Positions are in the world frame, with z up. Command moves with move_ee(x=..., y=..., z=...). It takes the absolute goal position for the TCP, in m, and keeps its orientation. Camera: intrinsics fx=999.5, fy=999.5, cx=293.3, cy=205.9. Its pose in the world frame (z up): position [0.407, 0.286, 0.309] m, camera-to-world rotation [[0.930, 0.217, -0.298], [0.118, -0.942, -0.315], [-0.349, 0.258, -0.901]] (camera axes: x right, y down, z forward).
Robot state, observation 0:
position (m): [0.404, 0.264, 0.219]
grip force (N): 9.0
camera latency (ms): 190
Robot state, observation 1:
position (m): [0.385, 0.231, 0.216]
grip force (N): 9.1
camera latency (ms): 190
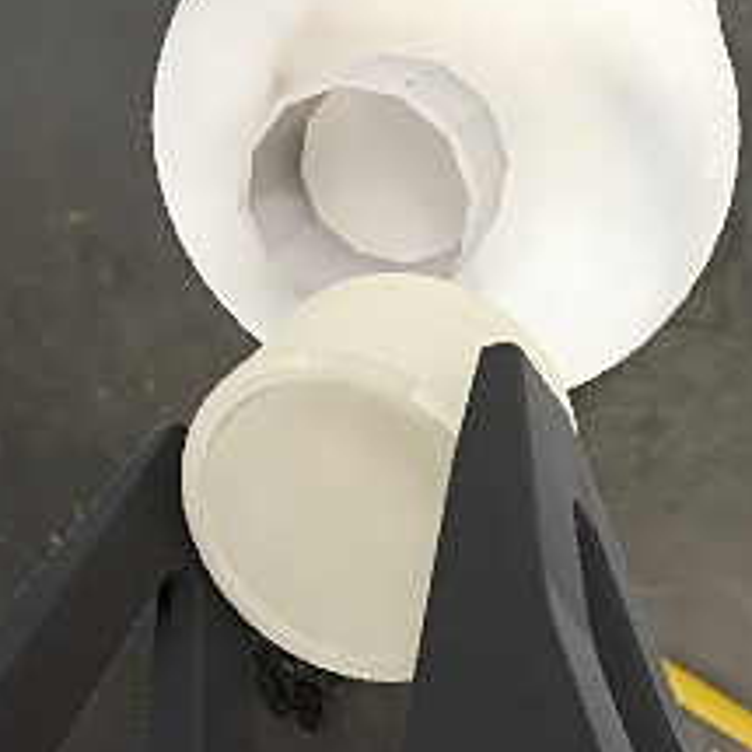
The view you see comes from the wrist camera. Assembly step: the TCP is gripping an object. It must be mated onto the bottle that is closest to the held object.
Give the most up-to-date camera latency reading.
190 ms

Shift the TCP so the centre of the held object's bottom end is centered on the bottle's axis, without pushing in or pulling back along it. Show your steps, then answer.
Now at [0.385, 0.231, 0.216]
Move by [-0.013, 0.024, 0.000]
x: 0.385 - 0.013 = 0.372
y: 0.231 + 0.024 = 0.255
z: 0.216 + 0.000 = 0.216
So: move_ee(x=0.372, y=0.255, z=0.216)

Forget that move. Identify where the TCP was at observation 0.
[0.404, 0.264, 0.219]
